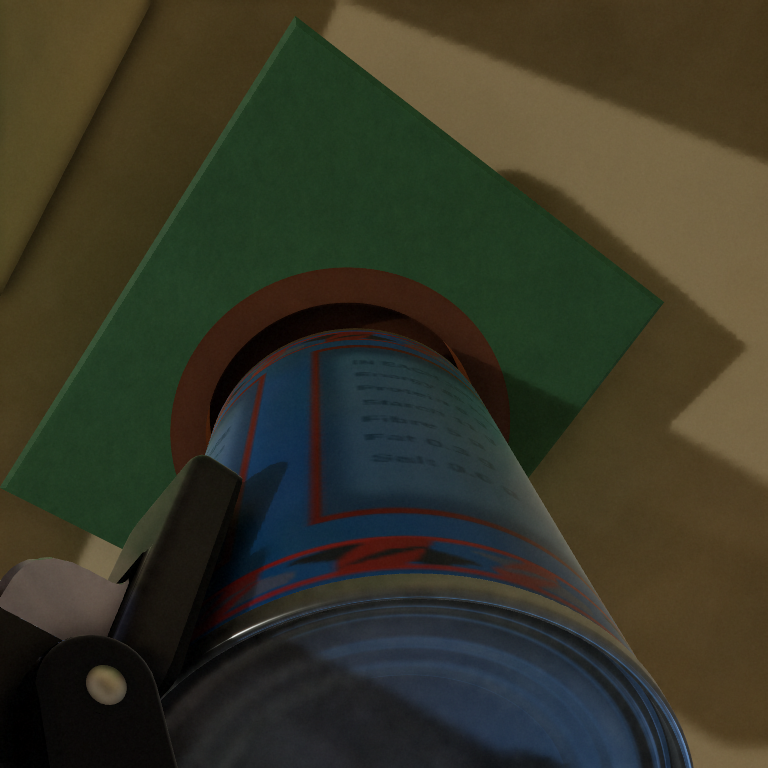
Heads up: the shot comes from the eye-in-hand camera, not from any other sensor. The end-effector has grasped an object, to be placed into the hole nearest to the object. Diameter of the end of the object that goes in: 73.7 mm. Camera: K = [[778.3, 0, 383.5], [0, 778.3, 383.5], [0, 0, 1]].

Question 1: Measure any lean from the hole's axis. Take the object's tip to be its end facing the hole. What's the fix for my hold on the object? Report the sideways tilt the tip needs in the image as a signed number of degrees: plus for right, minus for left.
-4°

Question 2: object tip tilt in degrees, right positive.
4

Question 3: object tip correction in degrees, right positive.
-4

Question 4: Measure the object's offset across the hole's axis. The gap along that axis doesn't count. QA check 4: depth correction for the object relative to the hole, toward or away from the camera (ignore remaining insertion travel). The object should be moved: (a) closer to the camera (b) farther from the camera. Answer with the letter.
a
